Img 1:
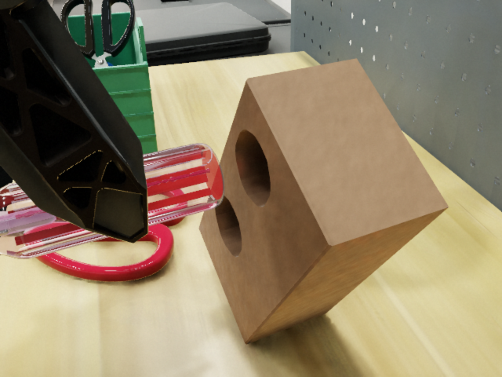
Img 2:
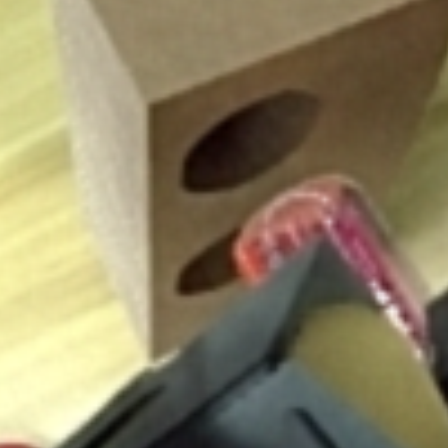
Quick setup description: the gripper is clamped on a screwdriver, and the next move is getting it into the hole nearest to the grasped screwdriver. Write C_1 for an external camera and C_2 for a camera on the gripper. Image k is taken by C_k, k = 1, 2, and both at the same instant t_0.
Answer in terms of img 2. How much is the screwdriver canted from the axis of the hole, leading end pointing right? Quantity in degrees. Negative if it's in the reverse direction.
0

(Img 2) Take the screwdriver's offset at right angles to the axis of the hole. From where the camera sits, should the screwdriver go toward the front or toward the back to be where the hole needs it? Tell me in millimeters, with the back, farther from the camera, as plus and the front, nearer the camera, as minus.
+2 mm

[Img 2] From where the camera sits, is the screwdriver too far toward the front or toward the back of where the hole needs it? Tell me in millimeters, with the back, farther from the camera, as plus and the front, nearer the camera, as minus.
-2 mm
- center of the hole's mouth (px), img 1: [252, 168]
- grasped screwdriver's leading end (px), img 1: [214, 173]
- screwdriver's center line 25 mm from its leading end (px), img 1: [140, 191]
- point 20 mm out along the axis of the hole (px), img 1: [197, 182]
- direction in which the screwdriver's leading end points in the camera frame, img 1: [0.89, -0.24, 0.38]
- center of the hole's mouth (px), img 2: [252, 143]
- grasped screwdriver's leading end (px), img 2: [290, 211]
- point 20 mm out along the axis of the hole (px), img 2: [316, 246]
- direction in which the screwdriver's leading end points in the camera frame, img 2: [-0.47, -0.69, 0.56]
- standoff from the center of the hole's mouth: 14 mm
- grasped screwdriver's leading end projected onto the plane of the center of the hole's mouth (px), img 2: [247, 141]
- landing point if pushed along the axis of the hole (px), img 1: [251, 164]
